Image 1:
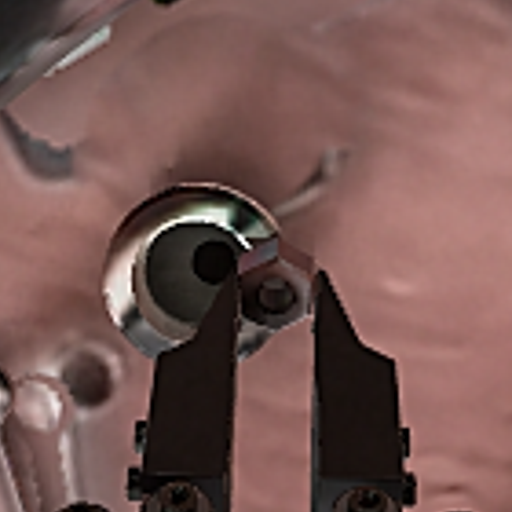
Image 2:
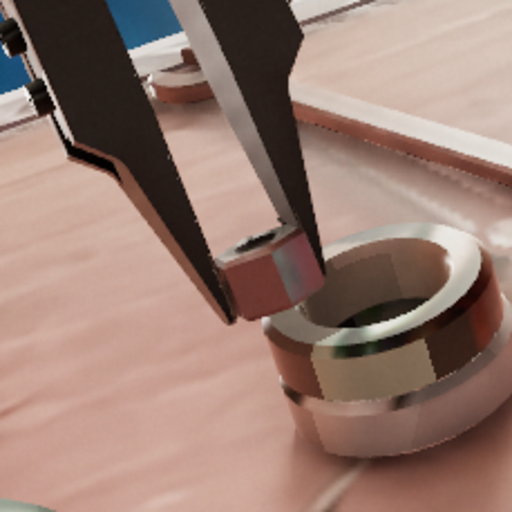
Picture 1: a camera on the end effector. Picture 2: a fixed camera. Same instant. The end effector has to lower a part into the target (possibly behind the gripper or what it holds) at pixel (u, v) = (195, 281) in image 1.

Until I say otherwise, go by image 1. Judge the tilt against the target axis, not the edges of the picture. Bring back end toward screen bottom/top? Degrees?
Toward screen top, 16.7°
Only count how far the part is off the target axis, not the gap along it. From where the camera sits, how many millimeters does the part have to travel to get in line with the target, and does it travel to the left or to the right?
16.0 mm, to the left
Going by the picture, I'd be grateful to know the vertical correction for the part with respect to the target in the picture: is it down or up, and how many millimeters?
Down, 2.5 mm
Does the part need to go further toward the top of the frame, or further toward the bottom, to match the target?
Further toward the bottom
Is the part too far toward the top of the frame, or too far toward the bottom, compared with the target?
Too far toward the top
